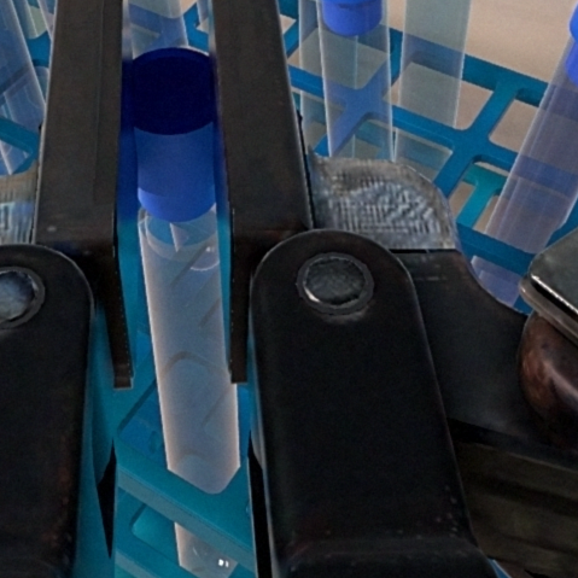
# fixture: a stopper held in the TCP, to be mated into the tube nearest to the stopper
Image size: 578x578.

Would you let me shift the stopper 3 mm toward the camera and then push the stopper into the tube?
Not yet. That move goes the wrong way. Swing the stopper's top 6° away from the camera, pivoting on its leading end. Move the stopper 3 mm away from the camera. Then guide it straight in.
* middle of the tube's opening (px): [183, 216]
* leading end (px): [179, 193]
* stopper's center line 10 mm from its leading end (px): [175, 140]
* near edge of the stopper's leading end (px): [181, 227]
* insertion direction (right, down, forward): [0.04, 0.76, 0.65]
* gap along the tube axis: 7 mm
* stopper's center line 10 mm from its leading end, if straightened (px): [174, 134]
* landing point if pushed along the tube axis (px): [182, 232]
